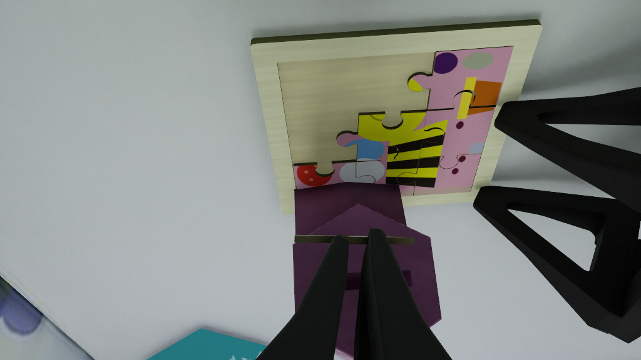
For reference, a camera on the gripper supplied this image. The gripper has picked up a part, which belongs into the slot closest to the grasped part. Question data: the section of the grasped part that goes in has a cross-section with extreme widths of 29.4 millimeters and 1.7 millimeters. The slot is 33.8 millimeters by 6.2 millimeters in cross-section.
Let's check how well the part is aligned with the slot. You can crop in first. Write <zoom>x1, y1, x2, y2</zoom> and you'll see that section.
<zoom>220, 90, 490, 360</zoom>
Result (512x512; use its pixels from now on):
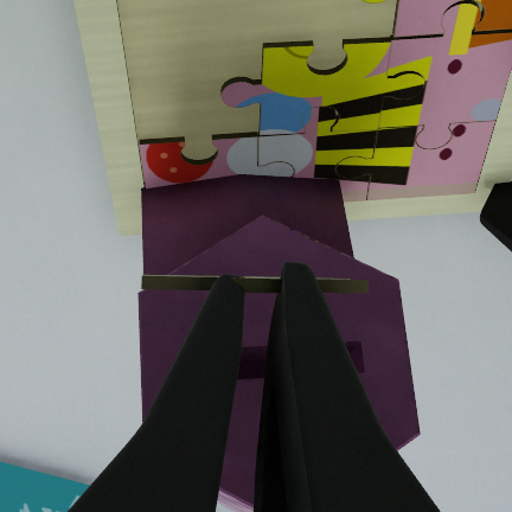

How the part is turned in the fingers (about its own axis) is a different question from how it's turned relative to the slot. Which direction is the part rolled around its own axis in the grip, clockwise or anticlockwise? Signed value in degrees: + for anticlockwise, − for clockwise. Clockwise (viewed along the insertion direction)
7

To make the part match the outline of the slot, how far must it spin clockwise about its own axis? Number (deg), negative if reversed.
-4

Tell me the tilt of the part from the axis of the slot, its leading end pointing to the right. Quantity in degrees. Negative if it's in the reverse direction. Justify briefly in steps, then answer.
Leading end at (229, 281)
30 mm back along its center line: (245, 283)
If it were straight, that would be at (239, 224)
The difference has a component of 6.1 px to the right
At about 7.19 px/mm, that's 6.1 / 7.19 = 0.8 mm
Its back end leans asin(0.8 / 30) = 2° that way, so its leading end points to the left
Final answer: -2

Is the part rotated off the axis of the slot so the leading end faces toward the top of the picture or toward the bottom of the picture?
up

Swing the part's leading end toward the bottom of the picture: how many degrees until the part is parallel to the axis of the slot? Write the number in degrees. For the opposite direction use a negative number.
16

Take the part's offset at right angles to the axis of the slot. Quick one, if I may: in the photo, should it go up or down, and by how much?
Down, 8.4 mm

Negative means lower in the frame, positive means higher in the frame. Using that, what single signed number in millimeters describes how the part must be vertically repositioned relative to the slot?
-8.4 mm

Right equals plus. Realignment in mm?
10.1 mm
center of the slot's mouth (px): (275, 361)
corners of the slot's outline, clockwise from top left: (187, 350), (360, 340), (364, 372), (189, 382)
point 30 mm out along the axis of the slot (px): (292, 327)
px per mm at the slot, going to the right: 5.2

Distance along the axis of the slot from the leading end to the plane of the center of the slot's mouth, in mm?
Unclear from nearly end-on: roughly 13 to 32 mm. A side view would help.
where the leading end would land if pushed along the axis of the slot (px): (223, 318)
